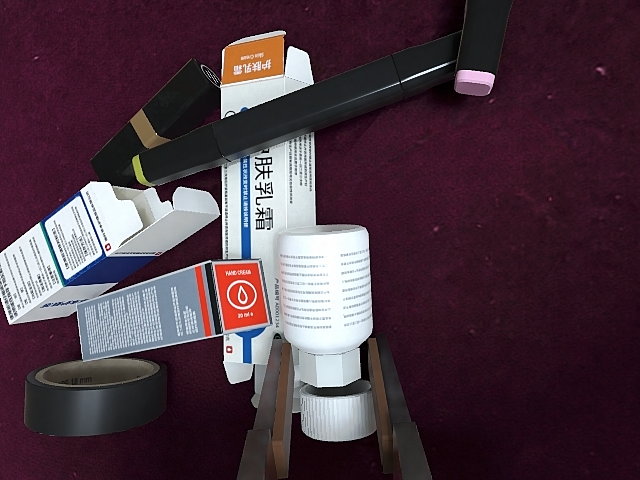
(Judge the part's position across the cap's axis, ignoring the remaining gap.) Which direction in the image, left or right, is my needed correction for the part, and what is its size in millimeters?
Right, 2 mm
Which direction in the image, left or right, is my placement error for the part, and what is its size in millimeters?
Left, 2 mm
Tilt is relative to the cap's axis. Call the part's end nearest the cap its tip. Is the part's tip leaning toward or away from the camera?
It's leaning away from the camera.
